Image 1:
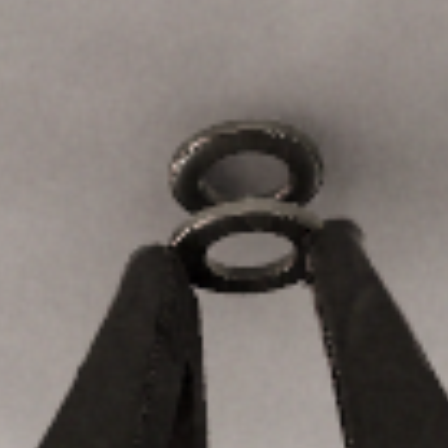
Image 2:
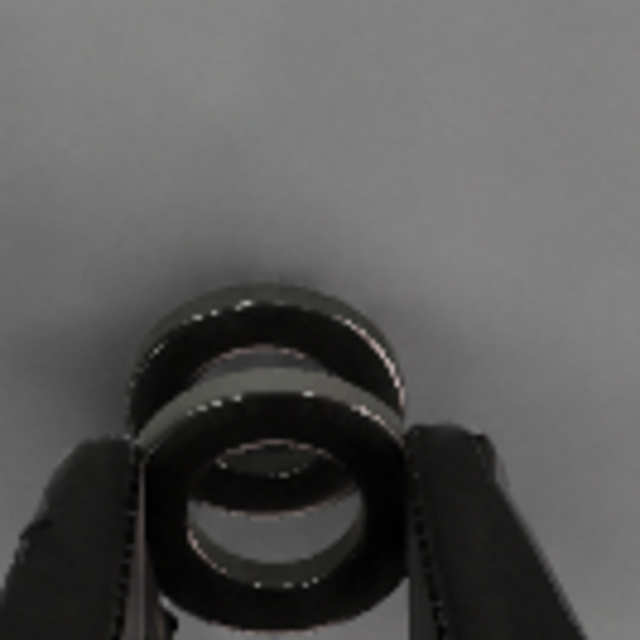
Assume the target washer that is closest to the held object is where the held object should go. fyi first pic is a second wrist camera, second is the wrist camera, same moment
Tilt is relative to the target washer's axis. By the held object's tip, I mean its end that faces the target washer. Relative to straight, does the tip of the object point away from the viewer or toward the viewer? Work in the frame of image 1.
toward

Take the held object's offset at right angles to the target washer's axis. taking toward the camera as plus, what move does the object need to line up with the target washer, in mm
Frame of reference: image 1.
+2 mm

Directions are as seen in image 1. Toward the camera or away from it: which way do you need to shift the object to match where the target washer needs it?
Toward
